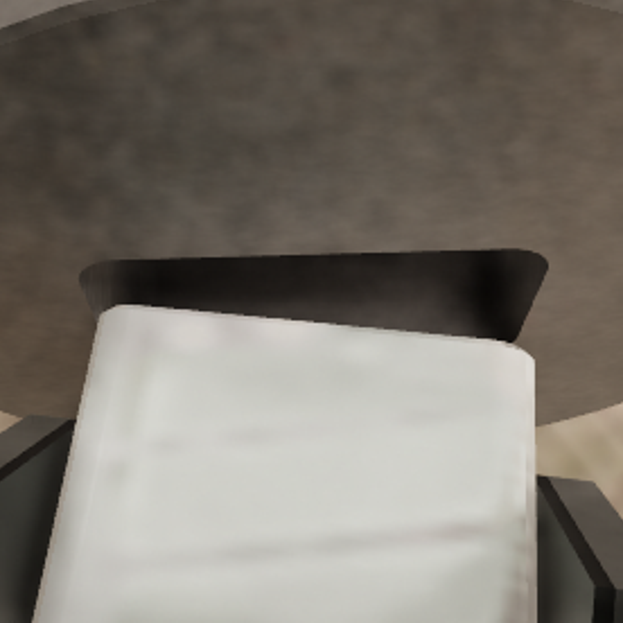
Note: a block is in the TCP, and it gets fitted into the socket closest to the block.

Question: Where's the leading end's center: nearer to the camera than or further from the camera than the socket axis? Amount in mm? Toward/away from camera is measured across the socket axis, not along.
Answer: 0 mm
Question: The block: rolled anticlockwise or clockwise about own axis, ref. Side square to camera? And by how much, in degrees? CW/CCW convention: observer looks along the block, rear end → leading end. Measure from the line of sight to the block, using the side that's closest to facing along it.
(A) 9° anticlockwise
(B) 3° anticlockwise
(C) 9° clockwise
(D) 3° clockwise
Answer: B
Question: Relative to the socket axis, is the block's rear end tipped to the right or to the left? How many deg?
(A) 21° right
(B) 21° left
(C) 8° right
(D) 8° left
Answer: D
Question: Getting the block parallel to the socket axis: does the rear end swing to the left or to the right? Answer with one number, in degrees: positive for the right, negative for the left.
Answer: 8
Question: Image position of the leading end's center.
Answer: (311, 359)
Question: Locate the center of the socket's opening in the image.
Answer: (309, 311)
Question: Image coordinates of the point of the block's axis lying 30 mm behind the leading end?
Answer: (285, 610)
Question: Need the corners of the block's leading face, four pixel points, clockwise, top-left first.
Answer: (93, 296), (540, 339), (506, 416), (132, 375)
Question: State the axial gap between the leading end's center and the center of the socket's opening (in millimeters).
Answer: 7 mm
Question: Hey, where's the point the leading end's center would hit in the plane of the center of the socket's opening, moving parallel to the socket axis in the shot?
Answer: (309, 311)
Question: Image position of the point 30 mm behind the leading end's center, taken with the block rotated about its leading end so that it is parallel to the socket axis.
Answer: (323, 612)
